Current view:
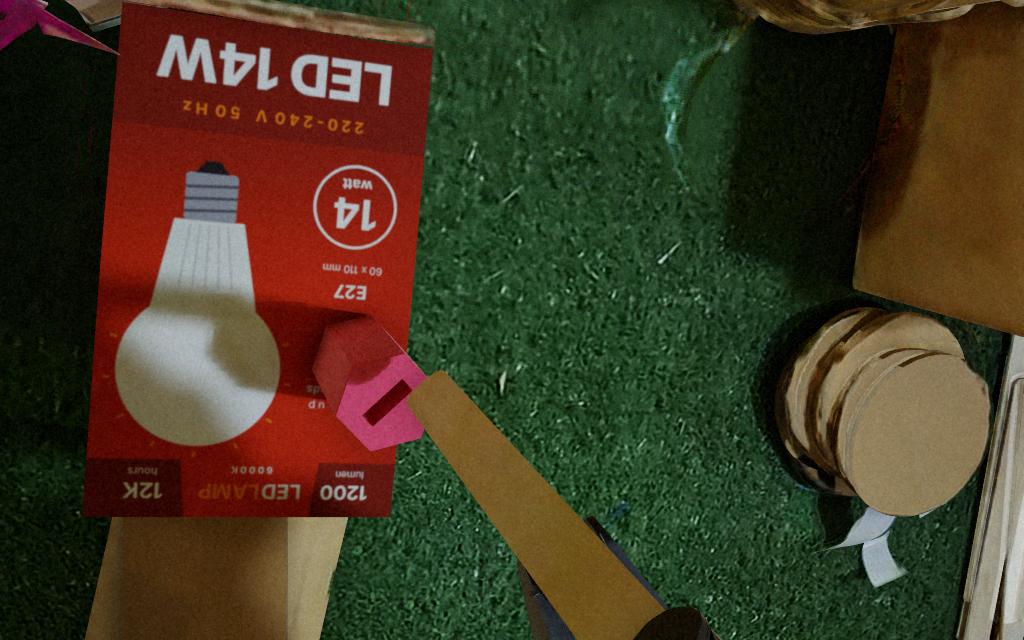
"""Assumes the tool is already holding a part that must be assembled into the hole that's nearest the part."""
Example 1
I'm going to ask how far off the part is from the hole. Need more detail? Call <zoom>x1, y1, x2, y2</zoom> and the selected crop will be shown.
<zoom>330, 290, 510, 470</zoom>
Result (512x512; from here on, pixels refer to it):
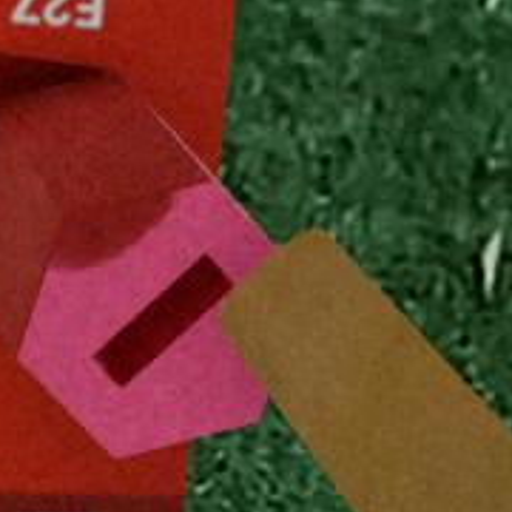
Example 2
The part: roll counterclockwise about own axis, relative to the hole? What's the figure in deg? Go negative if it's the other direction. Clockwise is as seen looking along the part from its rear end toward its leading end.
-0.9
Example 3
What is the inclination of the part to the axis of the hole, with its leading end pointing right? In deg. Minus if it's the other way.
-0.6
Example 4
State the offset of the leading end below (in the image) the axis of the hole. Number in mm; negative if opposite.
-6.3
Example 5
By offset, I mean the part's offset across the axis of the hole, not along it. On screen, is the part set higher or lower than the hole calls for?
higher
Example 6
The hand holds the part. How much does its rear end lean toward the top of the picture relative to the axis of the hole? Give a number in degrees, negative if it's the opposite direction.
-1.2
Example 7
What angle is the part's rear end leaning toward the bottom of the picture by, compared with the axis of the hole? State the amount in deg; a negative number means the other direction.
1.2
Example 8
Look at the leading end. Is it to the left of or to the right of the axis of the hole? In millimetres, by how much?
right, 5.6 mm
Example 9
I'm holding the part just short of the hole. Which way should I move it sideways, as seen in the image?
Left.
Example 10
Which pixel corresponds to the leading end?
(269, 273)
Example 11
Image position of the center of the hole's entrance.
(163, 321)
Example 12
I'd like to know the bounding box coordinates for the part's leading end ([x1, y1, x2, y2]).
[214, 223, 323, 324]
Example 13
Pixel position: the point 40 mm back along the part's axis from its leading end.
(424, 463)
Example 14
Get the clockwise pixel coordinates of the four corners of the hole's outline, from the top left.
(89, 357), (205, 252), (235, 285), (121, 390)
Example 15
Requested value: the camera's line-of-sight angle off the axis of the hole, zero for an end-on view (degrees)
19.4°
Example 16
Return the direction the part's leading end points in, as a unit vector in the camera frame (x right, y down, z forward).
[-0.30, -0.22, 0.93]
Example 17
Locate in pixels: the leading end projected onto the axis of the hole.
(193, 365)
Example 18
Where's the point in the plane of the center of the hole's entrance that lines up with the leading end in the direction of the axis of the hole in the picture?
(235, 234)
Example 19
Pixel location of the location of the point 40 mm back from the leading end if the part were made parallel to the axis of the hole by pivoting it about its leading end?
(417, 450)
